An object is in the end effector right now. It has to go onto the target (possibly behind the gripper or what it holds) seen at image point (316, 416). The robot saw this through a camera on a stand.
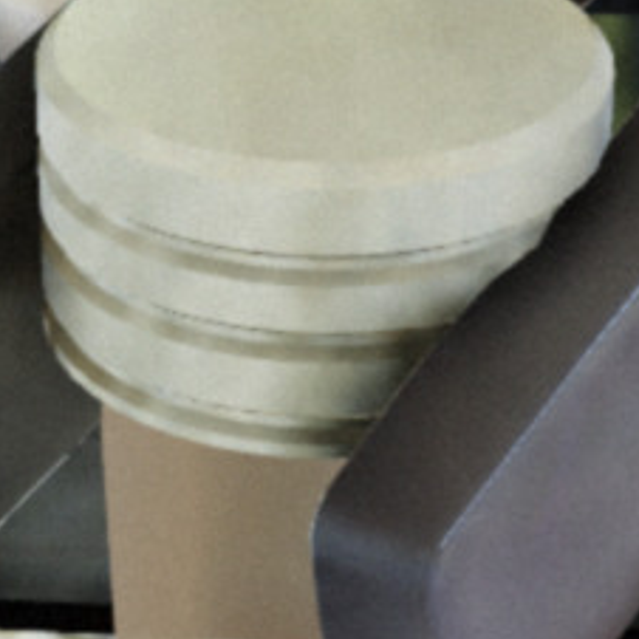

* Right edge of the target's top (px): (537, 415)
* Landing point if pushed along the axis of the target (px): (319, 408)
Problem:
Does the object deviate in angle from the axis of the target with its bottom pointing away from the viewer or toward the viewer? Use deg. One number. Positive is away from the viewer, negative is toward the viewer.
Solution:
-9
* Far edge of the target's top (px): (315, 278)
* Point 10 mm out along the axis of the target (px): (315, 281)
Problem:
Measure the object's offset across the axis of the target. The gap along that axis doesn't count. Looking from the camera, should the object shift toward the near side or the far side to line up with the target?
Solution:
Near side
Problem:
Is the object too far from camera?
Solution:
Yes
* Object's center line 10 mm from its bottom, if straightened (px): (317, 169)
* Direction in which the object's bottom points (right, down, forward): [0.02, 0.88, 0.48]
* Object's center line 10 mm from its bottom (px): (321, 153)
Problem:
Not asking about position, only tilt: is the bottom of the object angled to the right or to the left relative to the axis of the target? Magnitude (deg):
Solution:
Left, 1°
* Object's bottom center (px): (318, 311)
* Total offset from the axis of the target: 0.7 mm
